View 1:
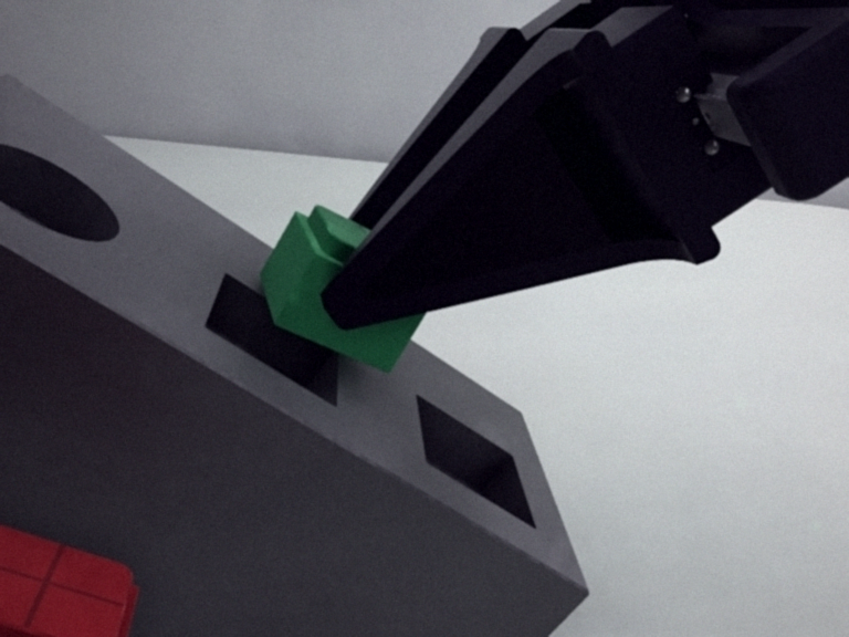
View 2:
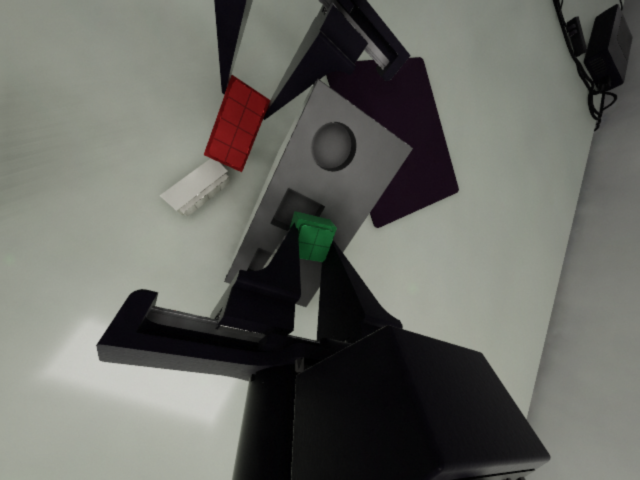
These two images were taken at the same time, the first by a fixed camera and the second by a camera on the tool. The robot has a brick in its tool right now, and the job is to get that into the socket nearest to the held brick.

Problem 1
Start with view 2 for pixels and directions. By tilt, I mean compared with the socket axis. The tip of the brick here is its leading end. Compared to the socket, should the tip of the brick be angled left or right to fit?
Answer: Right.
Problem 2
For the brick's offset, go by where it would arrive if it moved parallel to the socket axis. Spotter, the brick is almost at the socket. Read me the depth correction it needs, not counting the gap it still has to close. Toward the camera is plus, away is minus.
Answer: +16 mm
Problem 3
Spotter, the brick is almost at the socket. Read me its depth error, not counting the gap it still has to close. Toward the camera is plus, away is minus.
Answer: -16 mm
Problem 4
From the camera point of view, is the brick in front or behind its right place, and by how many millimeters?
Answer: Behind, 16 mm
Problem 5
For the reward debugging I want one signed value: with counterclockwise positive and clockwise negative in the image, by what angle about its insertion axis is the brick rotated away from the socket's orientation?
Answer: 11°
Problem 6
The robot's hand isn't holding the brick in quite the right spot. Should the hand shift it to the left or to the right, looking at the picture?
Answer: It should shift it to the left.
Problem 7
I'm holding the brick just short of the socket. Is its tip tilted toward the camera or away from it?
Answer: Away from the camera.
